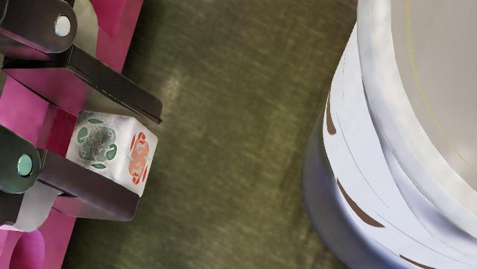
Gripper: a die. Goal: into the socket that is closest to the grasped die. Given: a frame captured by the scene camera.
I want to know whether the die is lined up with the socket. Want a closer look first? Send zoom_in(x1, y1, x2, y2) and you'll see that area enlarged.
zoom_in(0, 60, 190, 250)
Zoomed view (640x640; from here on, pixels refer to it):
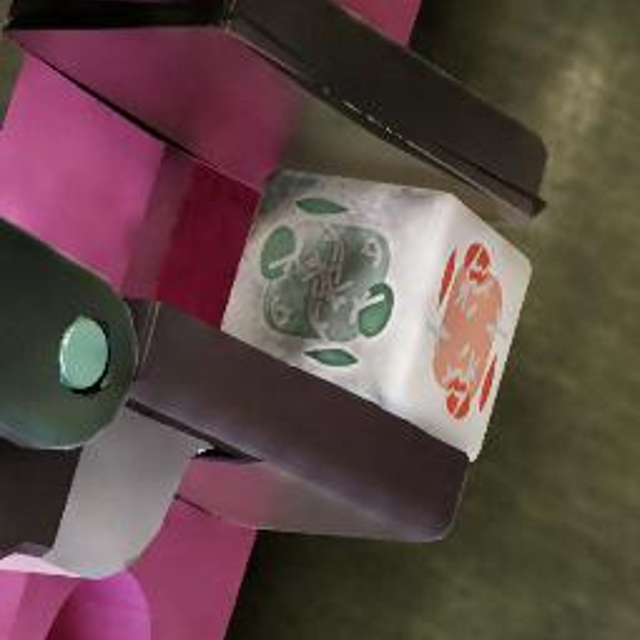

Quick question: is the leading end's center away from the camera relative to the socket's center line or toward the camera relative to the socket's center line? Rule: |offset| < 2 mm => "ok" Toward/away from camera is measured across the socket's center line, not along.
toward

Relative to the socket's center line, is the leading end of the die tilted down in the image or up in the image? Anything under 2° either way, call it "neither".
neither

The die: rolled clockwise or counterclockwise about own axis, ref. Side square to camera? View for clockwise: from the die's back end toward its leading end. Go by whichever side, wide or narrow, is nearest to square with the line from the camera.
clockwise

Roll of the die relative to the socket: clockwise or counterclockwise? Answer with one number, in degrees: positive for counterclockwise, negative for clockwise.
0

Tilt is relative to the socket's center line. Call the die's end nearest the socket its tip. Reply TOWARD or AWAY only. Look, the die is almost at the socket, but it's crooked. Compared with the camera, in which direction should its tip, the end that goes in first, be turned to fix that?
TOWARD

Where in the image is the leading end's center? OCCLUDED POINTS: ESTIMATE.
[278, 302]

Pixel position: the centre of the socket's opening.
[234, 226]

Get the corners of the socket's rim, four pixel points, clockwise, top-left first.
[222, 75], [314, 156], [247, 373], [150, 299]

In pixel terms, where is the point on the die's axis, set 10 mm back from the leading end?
[401, 323]

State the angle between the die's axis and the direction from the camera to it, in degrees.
62

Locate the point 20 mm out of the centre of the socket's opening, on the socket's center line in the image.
[478, 273]

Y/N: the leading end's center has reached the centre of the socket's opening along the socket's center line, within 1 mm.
no

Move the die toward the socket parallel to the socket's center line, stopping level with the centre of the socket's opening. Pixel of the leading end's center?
[175, 281]

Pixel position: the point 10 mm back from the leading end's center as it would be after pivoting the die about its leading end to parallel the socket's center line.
[402, 327]

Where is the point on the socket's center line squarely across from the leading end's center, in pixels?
[336, 246]
